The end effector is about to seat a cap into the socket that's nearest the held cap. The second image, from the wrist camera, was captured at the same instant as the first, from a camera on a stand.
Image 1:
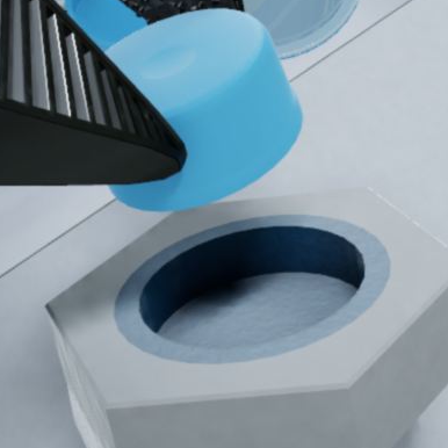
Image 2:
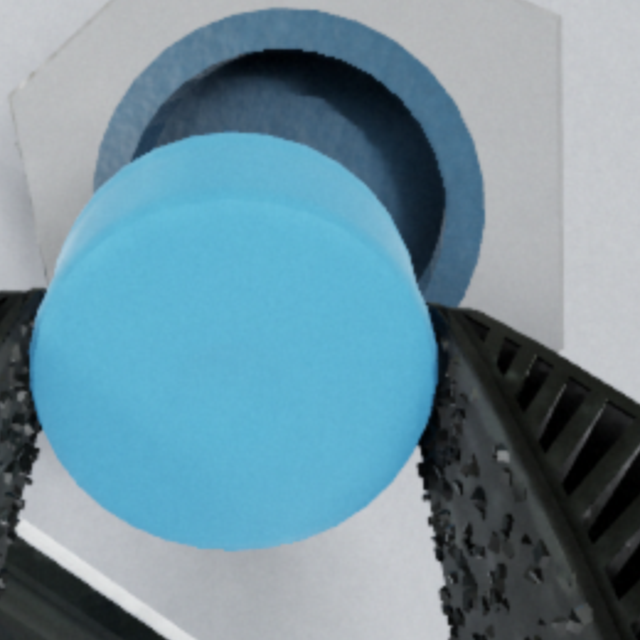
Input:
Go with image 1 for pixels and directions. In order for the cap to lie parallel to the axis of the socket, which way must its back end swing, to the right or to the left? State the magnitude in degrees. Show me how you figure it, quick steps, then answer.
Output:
Leading end at (204, 143)
10 mm back along its center line: (182, 93)
If it were straight, that would be at (191, 86)
The difference has a component of 10.6 px to the left
At about 6.36 px/mm, that's 10.6 / 6.36 = 1.7 mm
Its back end leans asin(1.7 / 10) = 10° that way, so its leading end points to the right
=> 10 deg right

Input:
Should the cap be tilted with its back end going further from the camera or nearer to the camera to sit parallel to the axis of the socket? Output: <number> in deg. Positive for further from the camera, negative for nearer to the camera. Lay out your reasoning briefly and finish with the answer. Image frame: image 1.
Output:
Leading end at (204, 143)
10 mm back along its center line: (182, 93)
If it were straight, that would be at (191, 86)
The difference has a component of 3.3 px nearer to the camera
At about 2.26 px/mm, that's 3.3 / 2.26 = 1.5 mm
Its back end leans asin(1.5 / 10) = 9° that way, so its leading end points further from the camera
=> +9

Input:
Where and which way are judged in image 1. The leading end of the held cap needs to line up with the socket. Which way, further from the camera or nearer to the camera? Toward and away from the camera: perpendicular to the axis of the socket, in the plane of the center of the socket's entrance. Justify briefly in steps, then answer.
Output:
Image 1: leading end at (204, 143), socket at (251, 282)
Image 2: leading end at (232, 311), socket at (278, 220)
Let g be the gap along the axis, d the offset away from image 1's camera, and s the offset to the right in image 1
s ≈ -2.9 mm
In image 1 it looks 23.5 mm out along the axis: 0.87 g + 0.49 d = 23.5
In image 2 it looks 9.3 mm out along the axis: 0.26 g + 0.81 d - 0.53 s = 9.3
Solving: g = 26.4 mm, d = 1.1 mm
=> nearer
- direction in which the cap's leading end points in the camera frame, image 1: [0.30, 0.78, 0.54]
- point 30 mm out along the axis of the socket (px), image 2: (224, 291)
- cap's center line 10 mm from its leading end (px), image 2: (232, 360)
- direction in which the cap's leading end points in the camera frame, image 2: [0.03, -0.46, 0.89]
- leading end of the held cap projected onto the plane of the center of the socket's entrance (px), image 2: (278, 245)
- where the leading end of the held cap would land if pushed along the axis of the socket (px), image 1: (234, 283)
